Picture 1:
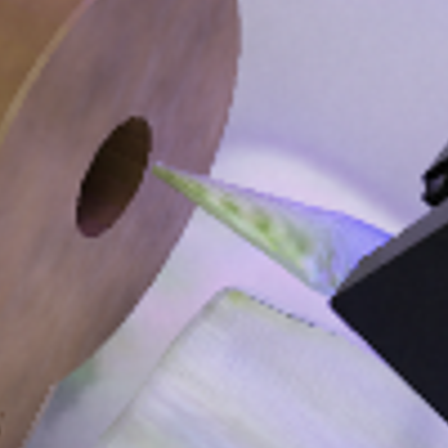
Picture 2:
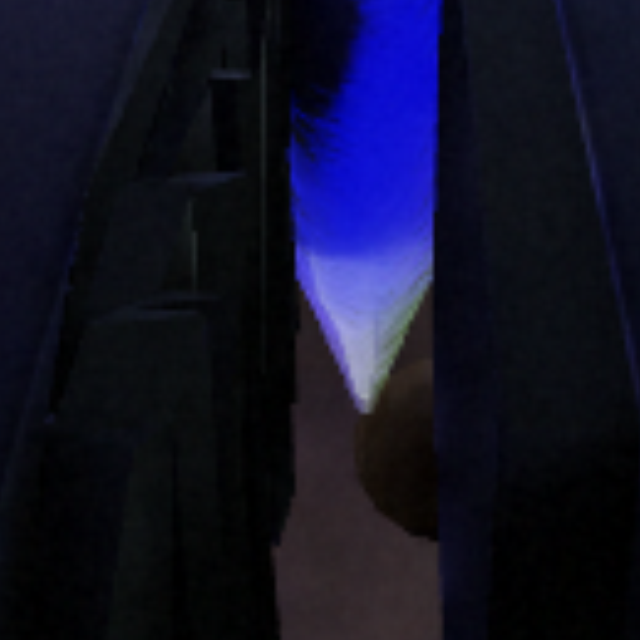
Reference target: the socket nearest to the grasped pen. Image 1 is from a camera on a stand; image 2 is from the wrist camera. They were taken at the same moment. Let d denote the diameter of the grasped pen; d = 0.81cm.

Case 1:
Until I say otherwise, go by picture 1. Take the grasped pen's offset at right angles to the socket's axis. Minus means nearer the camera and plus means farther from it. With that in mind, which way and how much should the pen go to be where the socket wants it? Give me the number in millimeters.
-5.8 mm
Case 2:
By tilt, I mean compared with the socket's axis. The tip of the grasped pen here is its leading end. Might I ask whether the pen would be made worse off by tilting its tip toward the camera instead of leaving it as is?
Yes
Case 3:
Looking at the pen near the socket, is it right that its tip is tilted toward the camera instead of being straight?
Yes
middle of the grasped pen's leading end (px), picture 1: [154, 167]
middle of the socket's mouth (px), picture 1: [114, 177]
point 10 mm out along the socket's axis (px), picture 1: [200, 219]
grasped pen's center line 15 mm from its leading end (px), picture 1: [283, 230]
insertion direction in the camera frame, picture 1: [-0.78, -0.37, 0.50]
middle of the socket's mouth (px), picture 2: [457, 447]
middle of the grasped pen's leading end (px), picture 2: [365, 405]
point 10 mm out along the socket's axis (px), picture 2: [467, 381]
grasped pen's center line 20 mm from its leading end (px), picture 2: [364, 246]
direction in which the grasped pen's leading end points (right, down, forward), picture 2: [0.01, 0.65, 0.76]
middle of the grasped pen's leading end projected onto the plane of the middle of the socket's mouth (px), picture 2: [365, 411]
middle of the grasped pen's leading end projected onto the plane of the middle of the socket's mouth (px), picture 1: [146, 164]
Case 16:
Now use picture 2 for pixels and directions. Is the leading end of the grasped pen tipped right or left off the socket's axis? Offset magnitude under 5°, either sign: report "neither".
neither
